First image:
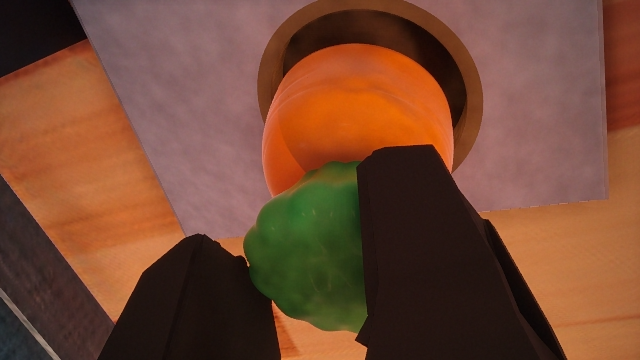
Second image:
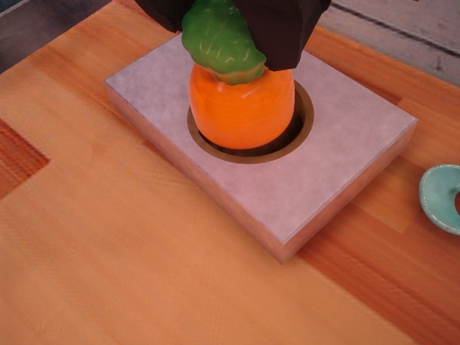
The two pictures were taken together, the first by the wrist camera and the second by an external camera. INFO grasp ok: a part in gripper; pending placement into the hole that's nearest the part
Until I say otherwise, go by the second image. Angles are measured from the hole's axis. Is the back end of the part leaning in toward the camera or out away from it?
toward
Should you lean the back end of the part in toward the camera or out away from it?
away
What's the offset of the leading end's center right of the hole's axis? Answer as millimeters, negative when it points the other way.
-2.3
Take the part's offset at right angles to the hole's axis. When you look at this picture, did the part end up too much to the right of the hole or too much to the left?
left
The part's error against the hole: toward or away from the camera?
Toward
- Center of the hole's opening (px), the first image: (363, 108)
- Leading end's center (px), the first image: (359, 125)
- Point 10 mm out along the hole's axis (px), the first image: (356, 130)
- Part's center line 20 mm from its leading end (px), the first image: (350, 184)
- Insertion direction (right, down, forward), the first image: [0.21, -0.54, 0.82]
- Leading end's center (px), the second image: (243, 107)
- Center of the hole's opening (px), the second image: (249, 111)
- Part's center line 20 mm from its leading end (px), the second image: (238, 70)
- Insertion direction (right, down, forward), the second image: [0.07, 0.56, 0.83]
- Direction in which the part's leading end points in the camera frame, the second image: [0.11, 0.47, 0.88]
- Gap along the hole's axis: 3.3 mm
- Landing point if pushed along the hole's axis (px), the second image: (243, 113)
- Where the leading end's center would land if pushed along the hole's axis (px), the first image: (361, 118)
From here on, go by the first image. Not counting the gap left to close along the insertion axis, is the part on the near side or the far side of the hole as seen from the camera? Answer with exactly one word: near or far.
far
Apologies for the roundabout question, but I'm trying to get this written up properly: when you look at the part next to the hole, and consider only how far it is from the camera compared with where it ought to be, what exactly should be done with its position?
Move it closer to the camera
